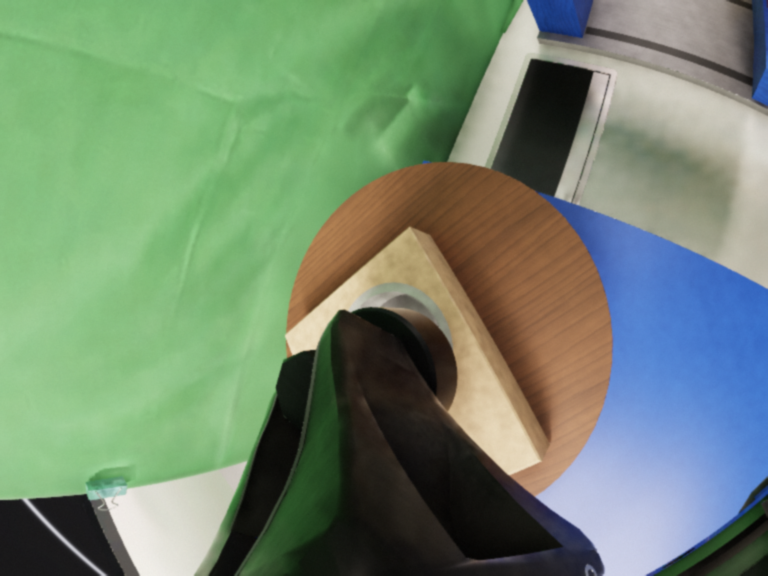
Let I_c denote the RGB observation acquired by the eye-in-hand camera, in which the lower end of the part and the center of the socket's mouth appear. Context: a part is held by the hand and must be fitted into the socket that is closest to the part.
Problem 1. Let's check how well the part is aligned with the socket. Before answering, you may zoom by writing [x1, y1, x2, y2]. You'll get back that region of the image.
[290, 170, 650, 530]
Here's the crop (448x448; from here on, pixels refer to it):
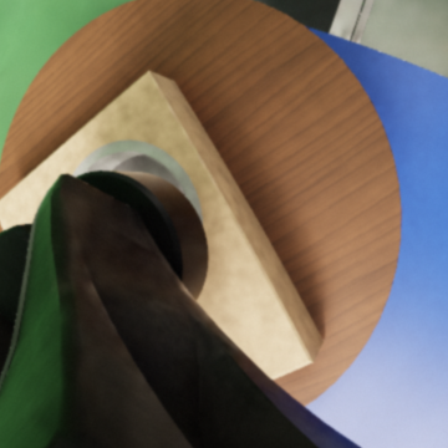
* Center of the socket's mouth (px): (124, 224)
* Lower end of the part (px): (135, 252)
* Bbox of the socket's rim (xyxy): [68, 151, 191, 296]
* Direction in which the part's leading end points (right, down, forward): [0.56, 0.06, 0.82]
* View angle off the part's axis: 33 deg
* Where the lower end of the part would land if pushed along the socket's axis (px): (157, 246)
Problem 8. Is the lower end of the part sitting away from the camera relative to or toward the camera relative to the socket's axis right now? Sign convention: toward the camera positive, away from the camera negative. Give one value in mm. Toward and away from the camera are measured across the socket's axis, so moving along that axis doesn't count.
10
